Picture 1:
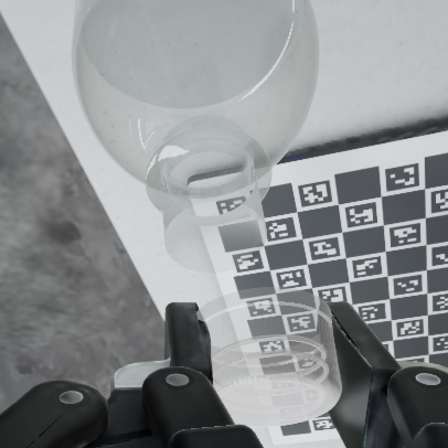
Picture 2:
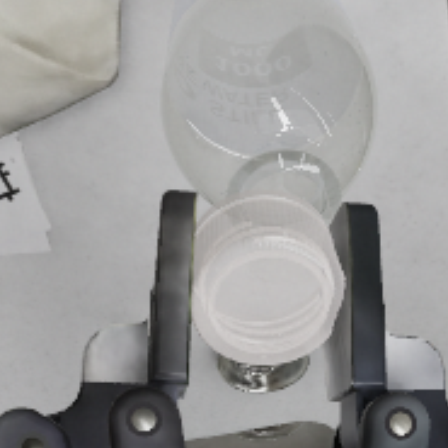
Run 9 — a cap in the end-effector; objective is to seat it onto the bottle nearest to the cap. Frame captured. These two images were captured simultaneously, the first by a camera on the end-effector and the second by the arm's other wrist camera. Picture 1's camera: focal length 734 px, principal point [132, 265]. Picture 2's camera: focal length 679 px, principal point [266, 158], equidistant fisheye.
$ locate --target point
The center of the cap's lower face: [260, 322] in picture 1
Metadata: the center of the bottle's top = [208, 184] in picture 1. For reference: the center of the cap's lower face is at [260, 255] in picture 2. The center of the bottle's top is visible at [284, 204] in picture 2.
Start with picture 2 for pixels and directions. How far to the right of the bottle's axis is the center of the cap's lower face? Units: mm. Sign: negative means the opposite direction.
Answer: -7.0
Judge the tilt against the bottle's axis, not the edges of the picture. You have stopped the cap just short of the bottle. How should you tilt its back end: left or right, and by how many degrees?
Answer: Left, 2.7°
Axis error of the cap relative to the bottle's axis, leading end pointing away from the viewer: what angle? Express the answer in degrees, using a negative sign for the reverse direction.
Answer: 10.2
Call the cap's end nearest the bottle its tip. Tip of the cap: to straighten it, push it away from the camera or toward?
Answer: Toward
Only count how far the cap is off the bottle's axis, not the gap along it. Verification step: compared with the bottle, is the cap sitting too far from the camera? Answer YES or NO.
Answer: NO
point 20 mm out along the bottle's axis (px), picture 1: [215, 242]
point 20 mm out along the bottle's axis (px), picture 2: [291, 254]
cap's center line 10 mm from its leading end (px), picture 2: [264, 280]
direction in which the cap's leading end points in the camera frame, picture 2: [-0.09, -0.37, 0.92]
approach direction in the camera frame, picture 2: [-0.07, -0.54, 0.84]
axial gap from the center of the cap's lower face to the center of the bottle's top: 34.2 mm
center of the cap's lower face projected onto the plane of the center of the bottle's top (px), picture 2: [252, 166]
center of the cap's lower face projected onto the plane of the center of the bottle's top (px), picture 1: [243, 217]
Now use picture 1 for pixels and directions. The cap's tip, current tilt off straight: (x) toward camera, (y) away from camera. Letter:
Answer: x
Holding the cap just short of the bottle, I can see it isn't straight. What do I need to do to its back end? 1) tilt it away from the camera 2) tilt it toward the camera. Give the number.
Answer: 2
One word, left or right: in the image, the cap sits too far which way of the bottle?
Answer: right
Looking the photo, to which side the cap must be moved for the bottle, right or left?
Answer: Left
